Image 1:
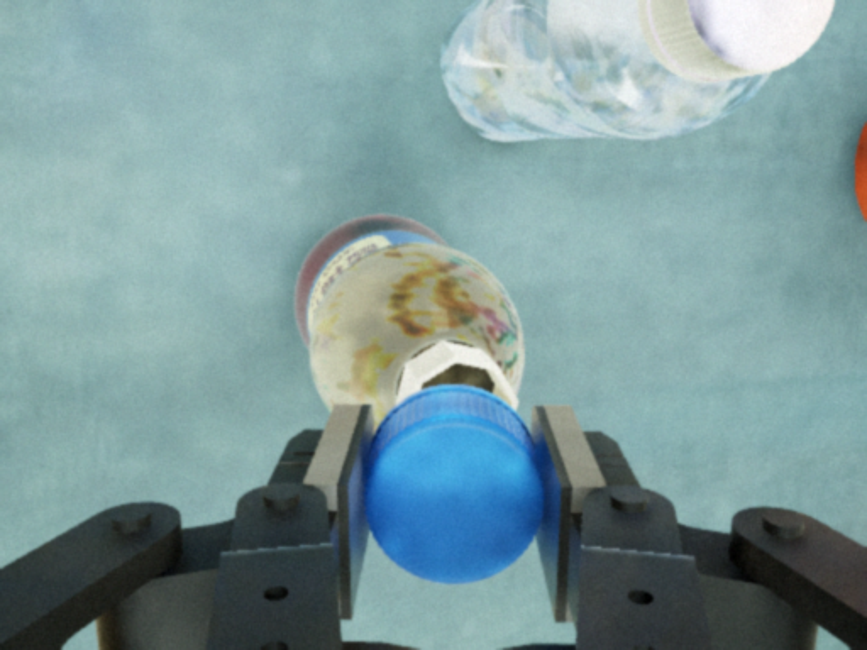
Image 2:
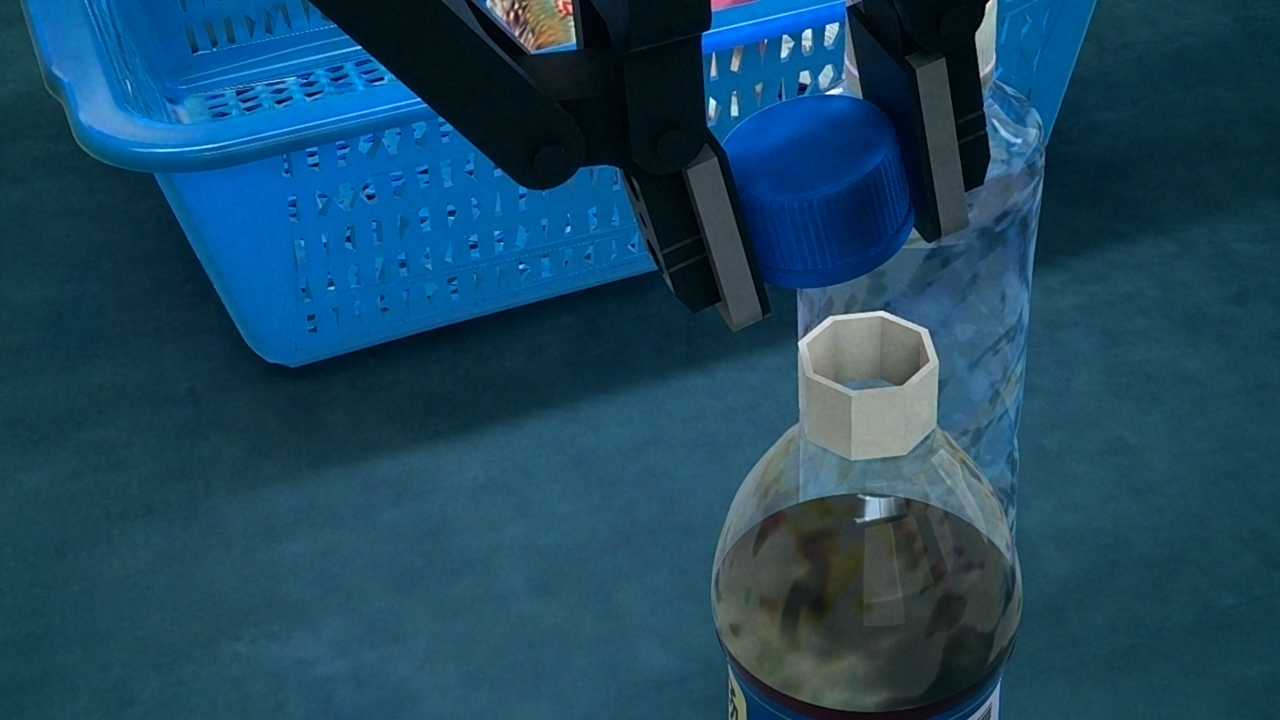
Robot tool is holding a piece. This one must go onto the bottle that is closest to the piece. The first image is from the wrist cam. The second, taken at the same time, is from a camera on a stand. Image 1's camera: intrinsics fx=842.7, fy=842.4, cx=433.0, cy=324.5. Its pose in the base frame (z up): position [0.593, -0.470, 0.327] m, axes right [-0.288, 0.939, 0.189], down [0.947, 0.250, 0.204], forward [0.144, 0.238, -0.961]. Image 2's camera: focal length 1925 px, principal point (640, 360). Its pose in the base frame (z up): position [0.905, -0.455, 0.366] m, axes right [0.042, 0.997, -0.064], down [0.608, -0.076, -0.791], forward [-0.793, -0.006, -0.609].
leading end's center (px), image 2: (823, 229)
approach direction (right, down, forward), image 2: [0.06, 0.79, 0.61]
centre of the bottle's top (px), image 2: (867, 352)
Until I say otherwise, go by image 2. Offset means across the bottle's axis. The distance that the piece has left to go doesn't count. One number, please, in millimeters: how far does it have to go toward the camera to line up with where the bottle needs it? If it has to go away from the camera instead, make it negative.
-3.9 mm
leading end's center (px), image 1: (452, 464)
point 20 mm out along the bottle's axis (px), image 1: (485, 443)
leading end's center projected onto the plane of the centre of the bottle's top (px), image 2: (824, 365)
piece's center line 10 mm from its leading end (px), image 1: (453, 485)
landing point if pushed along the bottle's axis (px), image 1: (424, 416)
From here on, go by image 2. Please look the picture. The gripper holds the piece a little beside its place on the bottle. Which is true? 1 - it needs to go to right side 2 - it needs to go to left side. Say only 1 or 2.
1
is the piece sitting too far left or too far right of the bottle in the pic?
too far left
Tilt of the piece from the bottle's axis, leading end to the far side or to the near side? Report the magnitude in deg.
4° to the far side
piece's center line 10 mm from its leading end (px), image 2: (812, 182)
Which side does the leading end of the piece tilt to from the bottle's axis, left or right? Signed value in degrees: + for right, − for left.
10
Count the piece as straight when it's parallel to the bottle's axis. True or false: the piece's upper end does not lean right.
true
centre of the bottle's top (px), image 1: (462, 411)
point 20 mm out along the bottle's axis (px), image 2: (868, 259)
